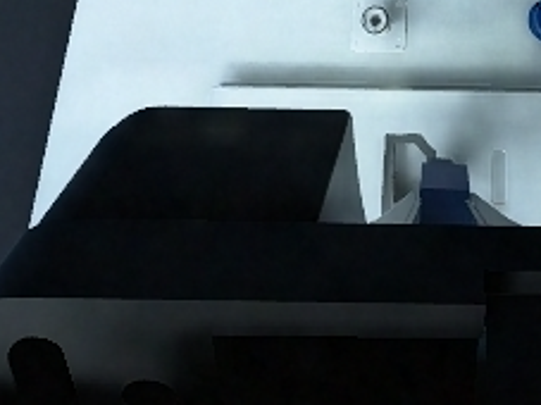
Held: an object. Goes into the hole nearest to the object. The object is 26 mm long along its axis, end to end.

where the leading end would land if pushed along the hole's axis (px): x=441, y=182
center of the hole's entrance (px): x=408, y=177
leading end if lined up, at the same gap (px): x=406, y=183
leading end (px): x=442, y=189
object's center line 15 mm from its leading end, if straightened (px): x=442, y=201
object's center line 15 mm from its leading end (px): x=442, y=213
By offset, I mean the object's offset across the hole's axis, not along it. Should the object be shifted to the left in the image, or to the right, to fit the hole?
It should be shifted to the left.
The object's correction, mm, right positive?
-10.0 mm
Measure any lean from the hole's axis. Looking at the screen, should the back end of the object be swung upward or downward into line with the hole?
upward
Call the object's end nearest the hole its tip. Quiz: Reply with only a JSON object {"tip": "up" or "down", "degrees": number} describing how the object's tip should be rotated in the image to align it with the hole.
{"tip": "down", "degrees": 10}
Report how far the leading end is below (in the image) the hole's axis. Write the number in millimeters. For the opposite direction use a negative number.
1.6
